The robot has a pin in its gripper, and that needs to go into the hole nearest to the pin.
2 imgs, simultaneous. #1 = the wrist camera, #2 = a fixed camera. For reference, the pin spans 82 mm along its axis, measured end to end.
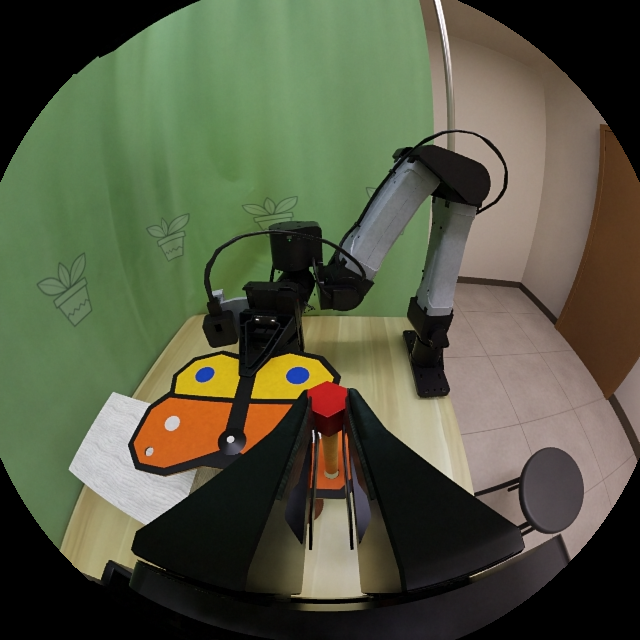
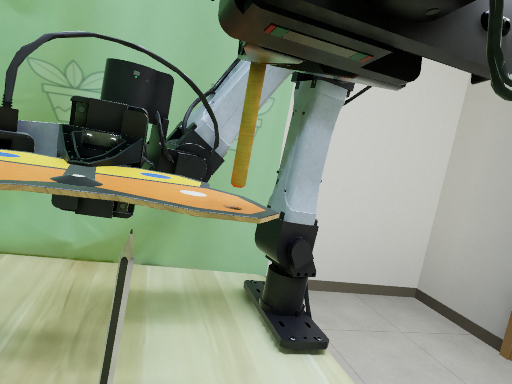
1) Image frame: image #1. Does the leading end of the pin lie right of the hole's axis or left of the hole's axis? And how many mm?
0 mm
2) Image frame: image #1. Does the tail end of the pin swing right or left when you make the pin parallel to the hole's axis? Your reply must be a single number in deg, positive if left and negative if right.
-1
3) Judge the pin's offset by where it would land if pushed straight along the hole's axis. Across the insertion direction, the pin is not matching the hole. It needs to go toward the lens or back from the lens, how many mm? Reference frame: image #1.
Back from the lens, 2 mm.
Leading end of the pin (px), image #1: (331, 469)
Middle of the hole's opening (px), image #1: (331, 472)
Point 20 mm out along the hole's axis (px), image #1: (331, 462)
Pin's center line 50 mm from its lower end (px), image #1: (329, 436)
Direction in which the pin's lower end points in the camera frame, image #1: [0.06, 0.81, 0.58]
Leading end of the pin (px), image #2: (237, 187)
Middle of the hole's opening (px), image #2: (232, 207)
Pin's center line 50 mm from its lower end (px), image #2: (254, 90)
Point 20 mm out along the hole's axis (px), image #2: (239, 170)
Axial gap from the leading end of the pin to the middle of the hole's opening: 11 mm
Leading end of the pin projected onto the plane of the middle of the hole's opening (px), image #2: (233, 208)
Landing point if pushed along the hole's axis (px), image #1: (331, 474)
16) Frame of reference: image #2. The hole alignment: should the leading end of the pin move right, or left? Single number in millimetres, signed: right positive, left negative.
-1
